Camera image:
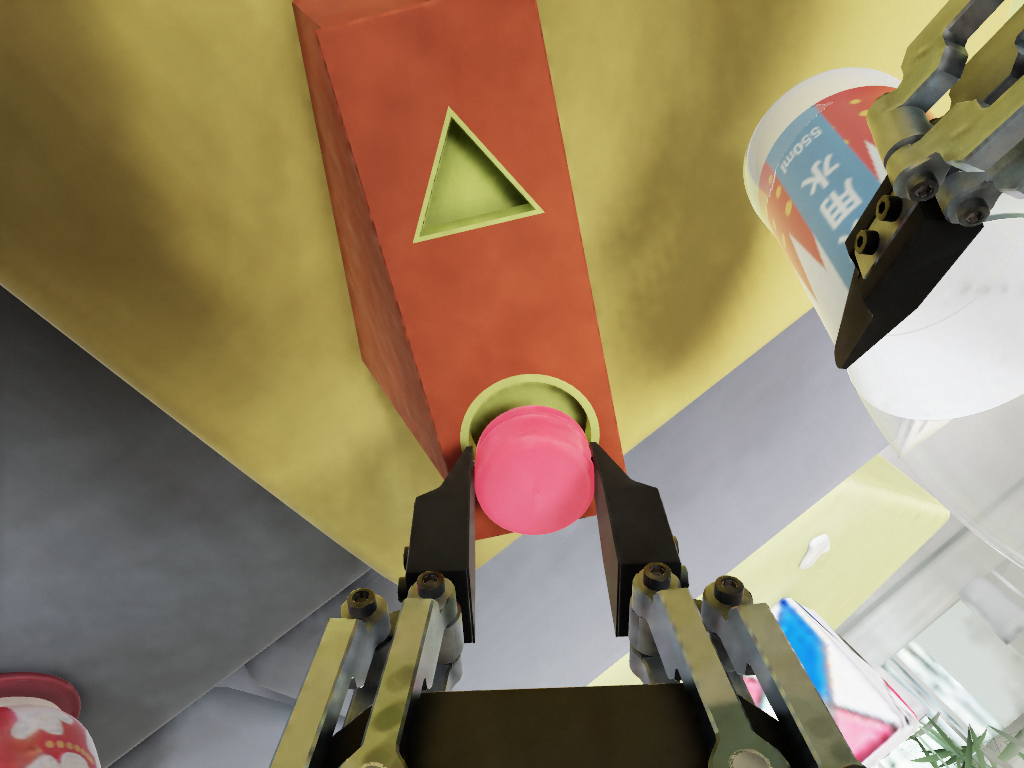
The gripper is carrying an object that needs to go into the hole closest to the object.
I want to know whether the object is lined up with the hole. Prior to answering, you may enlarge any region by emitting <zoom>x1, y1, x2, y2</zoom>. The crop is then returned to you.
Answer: <zoom>420, 340, 630, 550</zoom>
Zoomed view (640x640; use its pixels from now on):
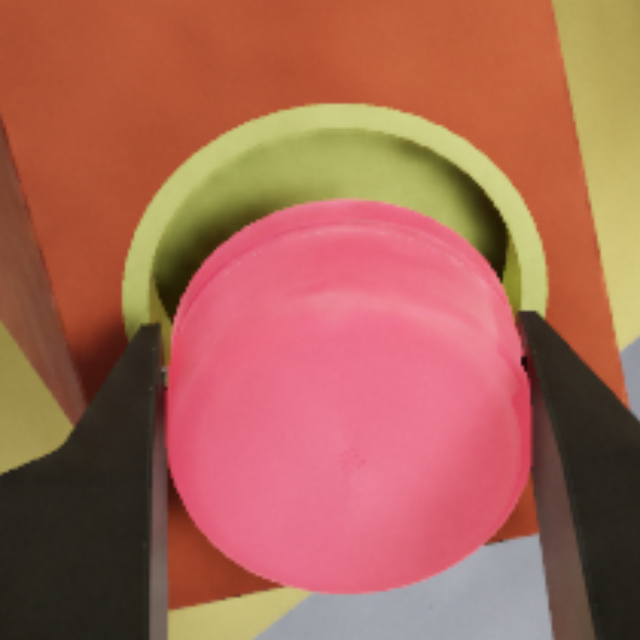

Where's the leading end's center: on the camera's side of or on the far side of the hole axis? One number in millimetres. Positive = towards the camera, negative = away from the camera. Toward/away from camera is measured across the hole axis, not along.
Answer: -2.2

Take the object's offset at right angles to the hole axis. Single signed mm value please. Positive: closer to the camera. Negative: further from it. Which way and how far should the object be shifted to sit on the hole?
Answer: 2.2

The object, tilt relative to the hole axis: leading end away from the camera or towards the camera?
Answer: Towards

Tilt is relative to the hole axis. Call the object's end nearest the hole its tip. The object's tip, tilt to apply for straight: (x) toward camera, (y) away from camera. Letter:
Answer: y
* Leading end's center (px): [343, 346]
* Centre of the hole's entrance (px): [335, 299]
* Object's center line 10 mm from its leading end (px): [348, 408]
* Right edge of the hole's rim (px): [521, 277]
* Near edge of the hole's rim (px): [315, 128]
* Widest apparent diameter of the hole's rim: 375 px
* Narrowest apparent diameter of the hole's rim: 330 px
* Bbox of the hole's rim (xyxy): [147, 127, 522, 460]
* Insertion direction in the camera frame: [-0.03, -0.40, 0.92]
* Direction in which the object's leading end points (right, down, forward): [-0.03, -0.46, 0.89]
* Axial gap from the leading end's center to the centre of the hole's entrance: 5.3 mm
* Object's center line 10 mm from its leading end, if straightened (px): [349, 401]
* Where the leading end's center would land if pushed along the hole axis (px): [339, 319]
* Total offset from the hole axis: 2.2 mm
